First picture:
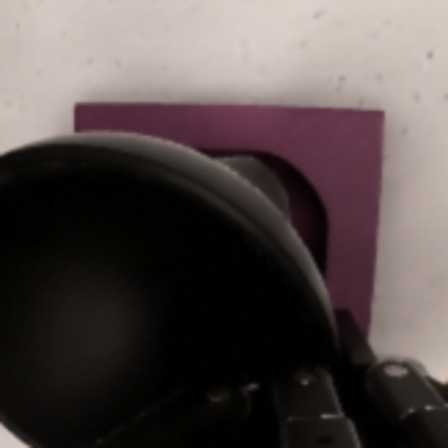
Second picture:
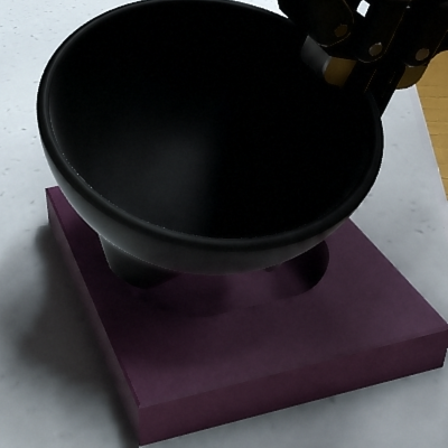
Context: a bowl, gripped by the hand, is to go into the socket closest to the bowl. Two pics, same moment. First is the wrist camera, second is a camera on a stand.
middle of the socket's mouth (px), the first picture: (211, 264)
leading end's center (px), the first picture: (178, 245)
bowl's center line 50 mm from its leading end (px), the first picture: (124, 334)
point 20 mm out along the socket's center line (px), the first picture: (194, 278)
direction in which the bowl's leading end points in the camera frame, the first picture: [0.25, -0.43, 0.87]
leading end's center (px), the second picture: (182, 205)
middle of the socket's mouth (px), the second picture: (209, 236)
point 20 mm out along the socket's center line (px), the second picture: (210, 198)
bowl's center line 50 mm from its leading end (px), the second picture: (201, 126)
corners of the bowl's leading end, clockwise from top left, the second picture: (77, 149), (238, 128), (300, 269), (116, 296)
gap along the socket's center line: 12 mm
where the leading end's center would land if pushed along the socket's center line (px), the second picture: (182, 228)
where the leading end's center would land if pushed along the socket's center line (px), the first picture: (189, 238)
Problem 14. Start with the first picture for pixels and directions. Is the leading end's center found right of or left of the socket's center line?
left
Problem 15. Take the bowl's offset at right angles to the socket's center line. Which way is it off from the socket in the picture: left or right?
Left
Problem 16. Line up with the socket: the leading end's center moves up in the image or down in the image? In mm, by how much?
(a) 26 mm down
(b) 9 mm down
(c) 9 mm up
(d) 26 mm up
b
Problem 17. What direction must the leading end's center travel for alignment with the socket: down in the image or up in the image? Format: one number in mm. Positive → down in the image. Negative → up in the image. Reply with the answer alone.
9
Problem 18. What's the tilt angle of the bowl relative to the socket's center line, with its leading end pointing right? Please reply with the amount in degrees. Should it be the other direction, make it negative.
-1
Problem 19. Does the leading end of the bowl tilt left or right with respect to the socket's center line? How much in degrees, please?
left, 1 degree
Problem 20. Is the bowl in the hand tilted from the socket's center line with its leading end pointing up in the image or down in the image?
up
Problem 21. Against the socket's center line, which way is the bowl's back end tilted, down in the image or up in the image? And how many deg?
down, 18 degrees
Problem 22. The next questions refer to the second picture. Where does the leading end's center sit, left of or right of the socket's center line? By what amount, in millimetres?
left, 11 mm
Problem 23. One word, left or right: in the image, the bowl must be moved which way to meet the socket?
right
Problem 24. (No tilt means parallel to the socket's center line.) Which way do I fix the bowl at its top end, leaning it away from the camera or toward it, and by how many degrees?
Away from the camera, 16°
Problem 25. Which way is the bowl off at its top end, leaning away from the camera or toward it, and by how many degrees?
Toward the camera, 16°
